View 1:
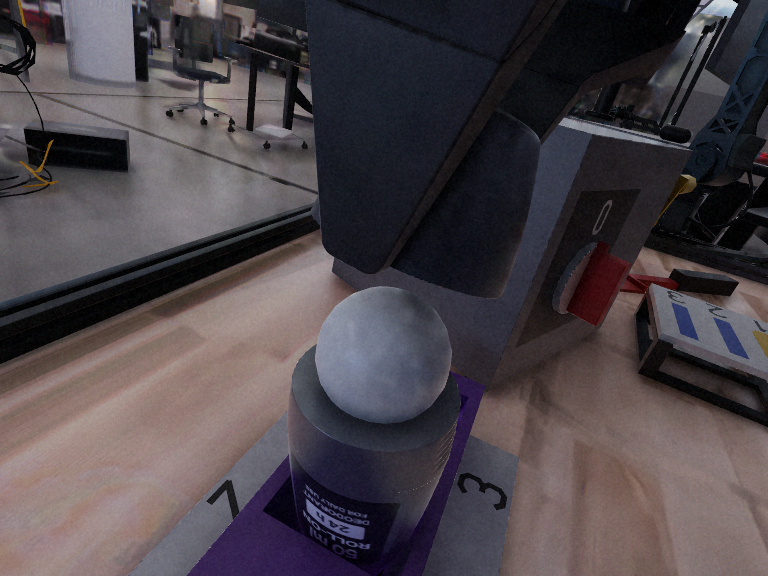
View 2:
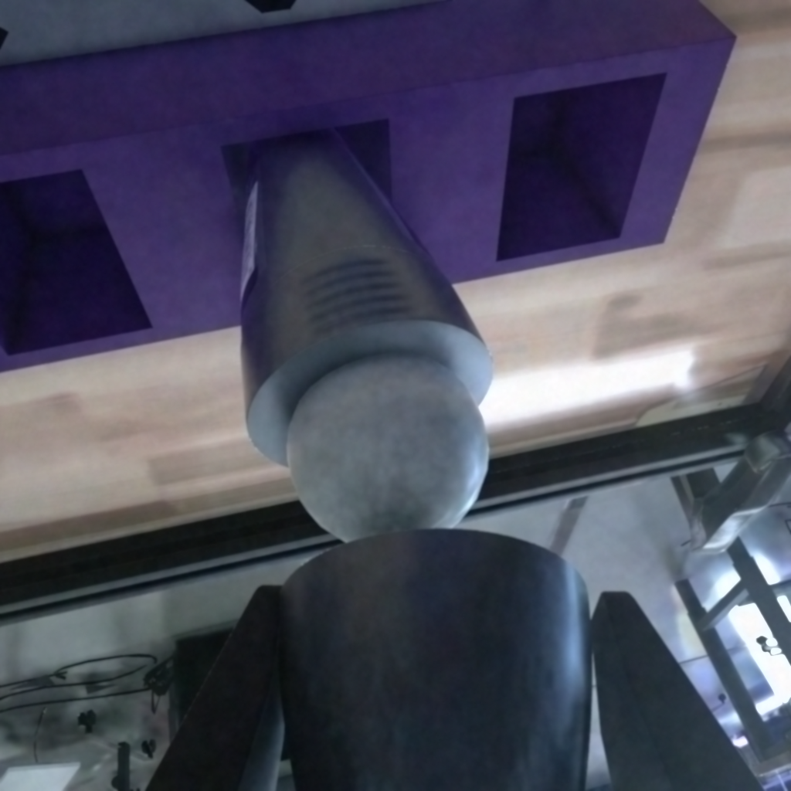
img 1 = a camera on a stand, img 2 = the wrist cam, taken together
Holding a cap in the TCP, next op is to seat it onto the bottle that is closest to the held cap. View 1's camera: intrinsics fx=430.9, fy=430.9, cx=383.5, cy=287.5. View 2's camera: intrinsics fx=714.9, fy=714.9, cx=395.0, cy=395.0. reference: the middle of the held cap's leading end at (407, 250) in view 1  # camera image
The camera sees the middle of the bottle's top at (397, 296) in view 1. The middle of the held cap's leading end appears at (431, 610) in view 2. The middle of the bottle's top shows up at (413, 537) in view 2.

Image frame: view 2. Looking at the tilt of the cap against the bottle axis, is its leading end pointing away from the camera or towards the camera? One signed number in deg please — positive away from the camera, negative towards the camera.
8

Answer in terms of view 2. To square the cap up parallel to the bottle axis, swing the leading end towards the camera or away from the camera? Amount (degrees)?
towards, 8°

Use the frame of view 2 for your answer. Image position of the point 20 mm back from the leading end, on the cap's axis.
(437, 757)

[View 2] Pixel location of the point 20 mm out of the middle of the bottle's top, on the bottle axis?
(449, 665)

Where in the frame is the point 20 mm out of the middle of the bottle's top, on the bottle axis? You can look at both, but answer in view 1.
(418, 215)

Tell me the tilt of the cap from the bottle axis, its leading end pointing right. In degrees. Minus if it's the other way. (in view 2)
12

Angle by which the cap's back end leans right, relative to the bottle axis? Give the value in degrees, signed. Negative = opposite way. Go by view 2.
-12

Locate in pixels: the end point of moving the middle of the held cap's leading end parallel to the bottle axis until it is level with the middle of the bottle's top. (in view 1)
(395, 295)

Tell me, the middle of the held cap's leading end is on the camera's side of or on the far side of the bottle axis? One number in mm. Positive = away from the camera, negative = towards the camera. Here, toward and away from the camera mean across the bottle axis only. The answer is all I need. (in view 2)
0.6

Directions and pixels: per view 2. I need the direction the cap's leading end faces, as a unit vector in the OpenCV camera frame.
[0.00, -0.73, 0.68]

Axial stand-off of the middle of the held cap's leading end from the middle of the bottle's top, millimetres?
11.7 mm

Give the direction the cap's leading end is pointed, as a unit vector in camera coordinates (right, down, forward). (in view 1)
[-0.39, 0.88, 0.27]

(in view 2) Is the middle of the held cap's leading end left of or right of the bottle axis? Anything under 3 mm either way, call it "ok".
ok

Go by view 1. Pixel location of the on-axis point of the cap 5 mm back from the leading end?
(416, 229)

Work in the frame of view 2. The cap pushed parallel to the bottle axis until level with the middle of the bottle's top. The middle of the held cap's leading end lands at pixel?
(412, 539)

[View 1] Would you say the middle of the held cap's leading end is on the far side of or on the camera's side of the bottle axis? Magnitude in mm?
far side, 0.3 mm
